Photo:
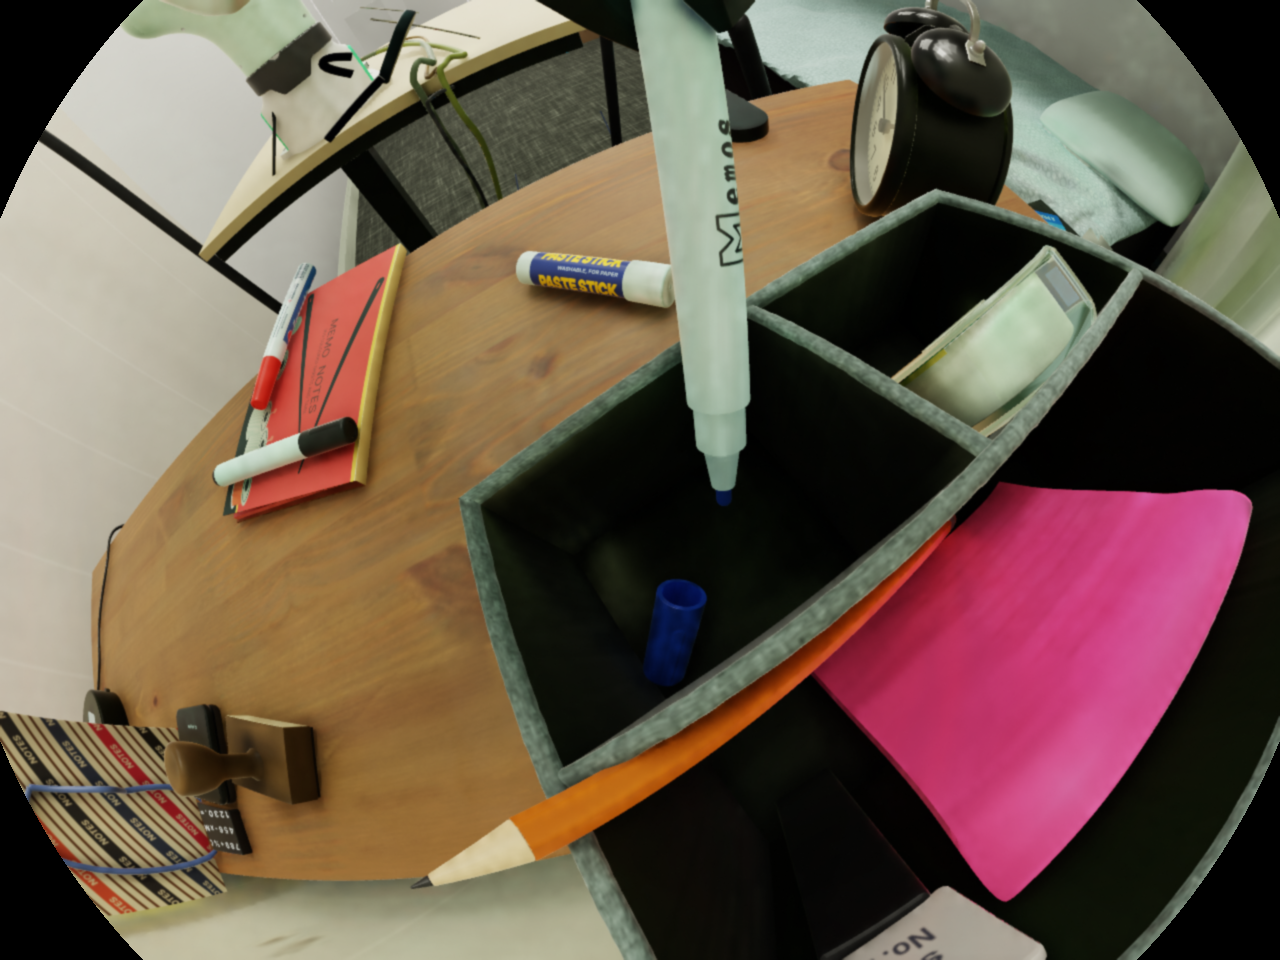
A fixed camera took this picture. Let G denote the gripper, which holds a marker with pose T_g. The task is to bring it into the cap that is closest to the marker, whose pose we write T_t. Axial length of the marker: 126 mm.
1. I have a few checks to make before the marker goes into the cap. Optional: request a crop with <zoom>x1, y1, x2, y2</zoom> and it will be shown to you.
<zoom>550, 330, 890, 670</zoom>
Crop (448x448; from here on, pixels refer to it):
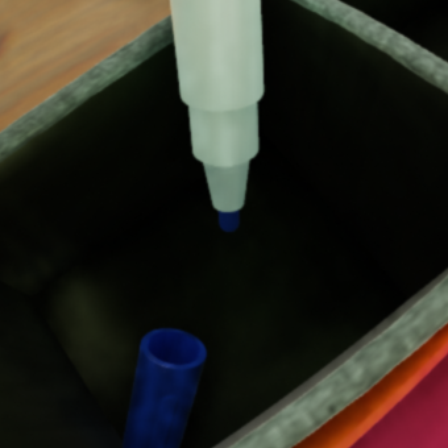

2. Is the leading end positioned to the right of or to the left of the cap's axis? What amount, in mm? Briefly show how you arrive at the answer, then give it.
Leading end at (229,227), cap at (174,347)
Gap along the axis ≈ 32.9 mm
Pushed straight in, it lands at (197,359)
Its miss has a component of 25.0 px to the right
Scale that way ≈ 4.47 px/mm
Offset = 25.0 / 4.47 = 5.6 mm
So: Right, 5.6 mm

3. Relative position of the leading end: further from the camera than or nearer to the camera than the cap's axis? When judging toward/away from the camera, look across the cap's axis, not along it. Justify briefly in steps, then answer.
Leading end at (229,227), cap at (174,347)
Gap along the axis ≈ 32.9 mm
Pushed straight in, it lands at (197,359)
Its miss has a component of 5.9 px nearer to the camera
Scale that way ≈ 2.65 px/mm
Offset = 5.9 / 2.65 = 2.2 mm
So: Nearer

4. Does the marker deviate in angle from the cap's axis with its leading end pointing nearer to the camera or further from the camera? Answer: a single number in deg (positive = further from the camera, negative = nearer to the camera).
14

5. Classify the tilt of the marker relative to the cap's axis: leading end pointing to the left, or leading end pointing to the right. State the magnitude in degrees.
Right, 13 degrees

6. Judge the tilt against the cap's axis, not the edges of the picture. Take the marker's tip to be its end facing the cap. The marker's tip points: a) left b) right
b

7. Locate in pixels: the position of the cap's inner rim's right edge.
(200,353)

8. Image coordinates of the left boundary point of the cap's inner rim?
(147,341)

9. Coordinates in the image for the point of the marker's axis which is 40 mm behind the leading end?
(218,33)

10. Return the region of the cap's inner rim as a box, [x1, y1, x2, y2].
[147, 331, 200, 364]

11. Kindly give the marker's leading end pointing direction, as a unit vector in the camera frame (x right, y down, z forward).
[0.14, 0.82, 0.55]

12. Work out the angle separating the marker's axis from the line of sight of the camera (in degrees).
53 degrees

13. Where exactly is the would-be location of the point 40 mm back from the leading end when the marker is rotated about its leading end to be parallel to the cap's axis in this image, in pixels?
(272,26)

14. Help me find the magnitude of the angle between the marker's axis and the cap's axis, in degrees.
18 degrees
